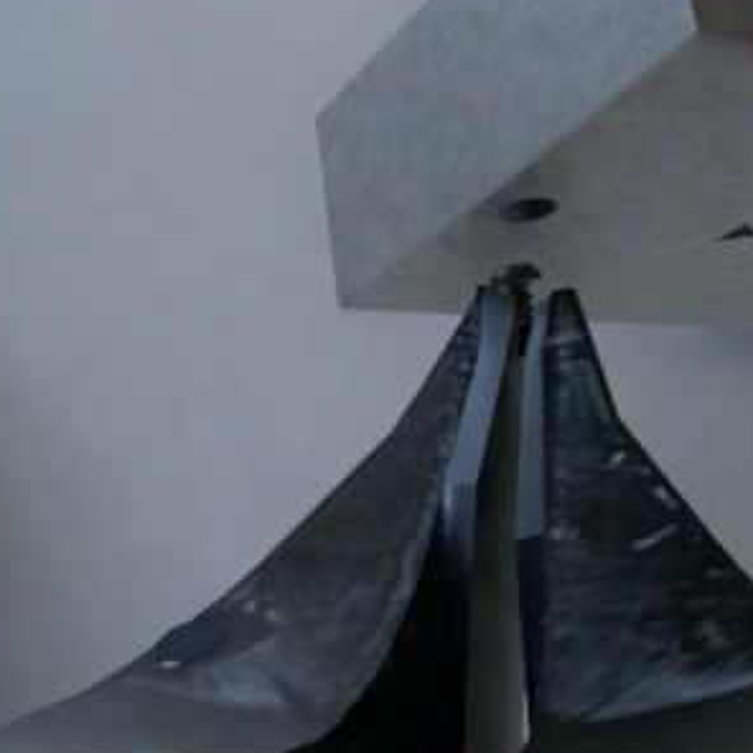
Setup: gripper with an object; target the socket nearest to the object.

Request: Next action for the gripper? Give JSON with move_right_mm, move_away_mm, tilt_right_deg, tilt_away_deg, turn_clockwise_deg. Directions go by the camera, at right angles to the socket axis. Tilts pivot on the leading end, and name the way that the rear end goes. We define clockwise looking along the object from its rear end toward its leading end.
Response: {"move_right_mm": 2.7, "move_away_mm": -8.3, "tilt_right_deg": -1, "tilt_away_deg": -12, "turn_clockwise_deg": 0}
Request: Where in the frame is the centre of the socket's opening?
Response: [527, 210]
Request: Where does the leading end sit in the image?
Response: [513, 266]
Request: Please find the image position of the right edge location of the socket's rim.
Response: [557, 205]
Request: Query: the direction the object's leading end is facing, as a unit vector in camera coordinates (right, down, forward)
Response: [-0.18, -0.98, 0.10]
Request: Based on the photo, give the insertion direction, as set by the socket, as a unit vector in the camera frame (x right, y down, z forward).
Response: [-0.16, -0.94, 0.31]
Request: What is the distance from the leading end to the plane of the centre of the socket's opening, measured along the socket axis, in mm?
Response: 3.4 mm
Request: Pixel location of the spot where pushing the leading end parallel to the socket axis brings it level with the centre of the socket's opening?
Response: [508, 239]
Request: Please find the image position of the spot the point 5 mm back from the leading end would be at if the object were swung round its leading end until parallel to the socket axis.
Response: [519, 306]
